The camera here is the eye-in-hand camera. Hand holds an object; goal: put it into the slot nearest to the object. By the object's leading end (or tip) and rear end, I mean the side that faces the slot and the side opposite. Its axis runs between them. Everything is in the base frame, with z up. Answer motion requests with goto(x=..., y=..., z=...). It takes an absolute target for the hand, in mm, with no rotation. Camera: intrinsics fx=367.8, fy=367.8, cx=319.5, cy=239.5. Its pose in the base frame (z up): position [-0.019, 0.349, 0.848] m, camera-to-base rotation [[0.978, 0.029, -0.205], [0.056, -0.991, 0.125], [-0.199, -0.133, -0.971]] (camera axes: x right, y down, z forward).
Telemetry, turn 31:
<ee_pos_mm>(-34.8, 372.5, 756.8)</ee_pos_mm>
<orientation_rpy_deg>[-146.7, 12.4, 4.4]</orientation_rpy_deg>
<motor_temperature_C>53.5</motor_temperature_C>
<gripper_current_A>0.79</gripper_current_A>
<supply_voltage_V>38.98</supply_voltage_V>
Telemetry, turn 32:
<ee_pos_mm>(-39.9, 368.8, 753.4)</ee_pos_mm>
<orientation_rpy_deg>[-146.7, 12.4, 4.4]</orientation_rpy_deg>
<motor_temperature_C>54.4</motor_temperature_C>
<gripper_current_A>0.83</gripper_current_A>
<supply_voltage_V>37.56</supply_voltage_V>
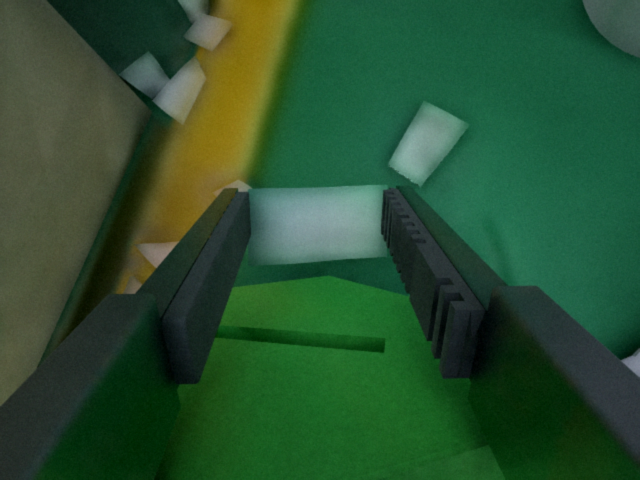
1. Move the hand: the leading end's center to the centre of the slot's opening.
goto(x=-41.2, y=350.2, z=769.1)
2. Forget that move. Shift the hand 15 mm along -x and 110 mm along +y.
goto(x=-54.9, y=478.8, z=753.4)
